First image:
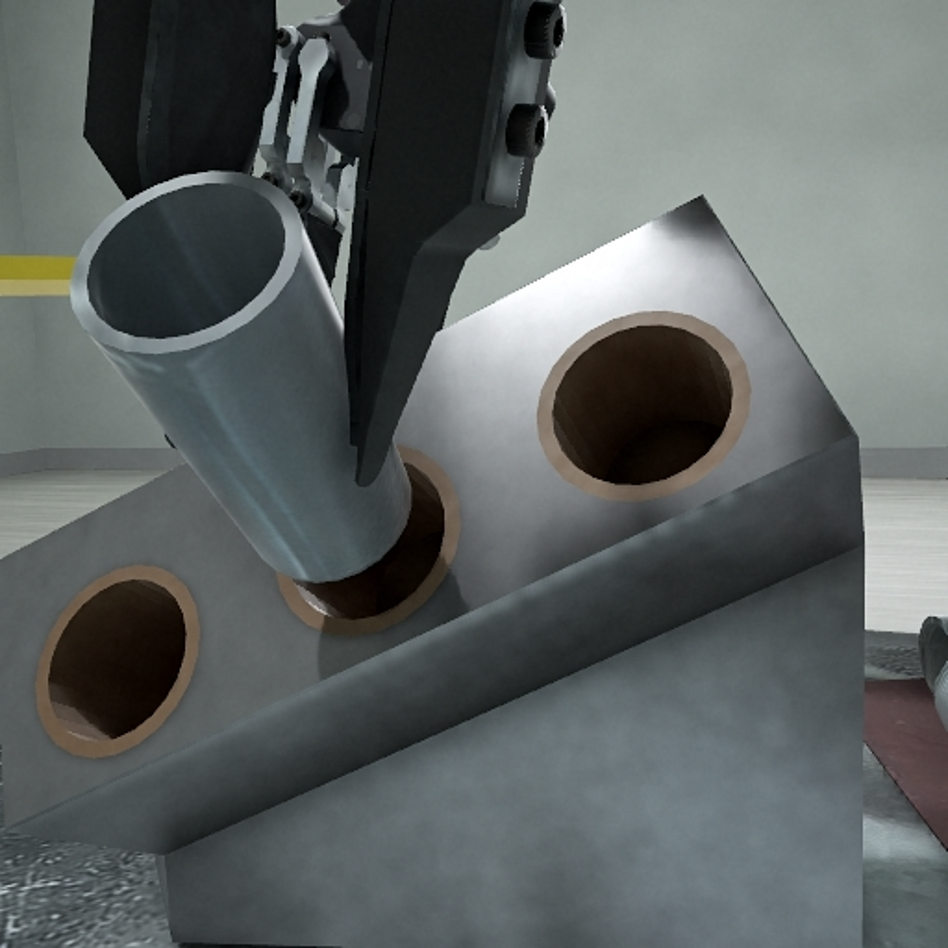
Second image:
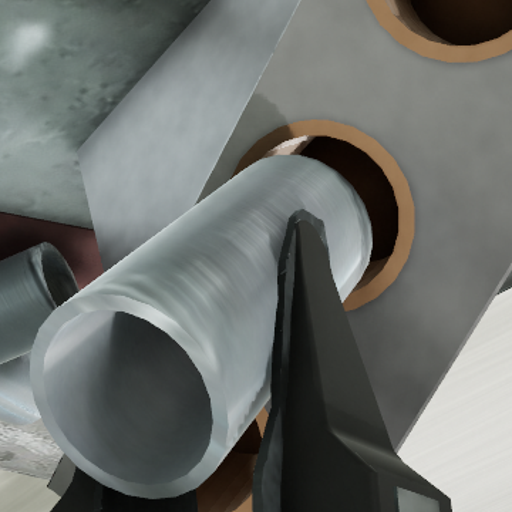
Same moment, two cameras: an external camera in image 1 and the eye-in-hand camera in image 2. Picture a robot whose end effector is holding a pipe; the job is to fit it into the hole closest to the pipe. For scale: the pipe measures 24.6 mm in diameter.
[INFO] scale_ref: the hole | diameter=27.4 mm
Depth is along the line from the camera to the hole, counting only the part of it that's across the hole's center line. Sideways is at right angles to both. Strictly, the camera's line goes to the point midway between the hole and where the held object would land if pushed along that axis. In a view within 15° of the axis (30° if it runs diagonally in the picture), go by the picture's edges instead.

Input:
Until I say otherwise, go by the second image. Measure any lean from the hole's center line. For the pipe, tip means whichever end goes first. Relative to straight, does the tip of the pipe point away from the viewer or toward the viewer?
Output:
toward

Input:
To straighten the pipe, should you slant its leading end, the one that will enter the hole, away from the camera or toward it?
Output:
away

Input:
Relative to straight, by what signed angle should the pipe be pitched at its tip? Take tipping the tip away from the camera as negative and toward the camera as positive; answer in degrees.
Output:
-11°

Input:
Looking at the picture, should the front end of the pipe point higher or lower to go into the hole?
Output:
lower
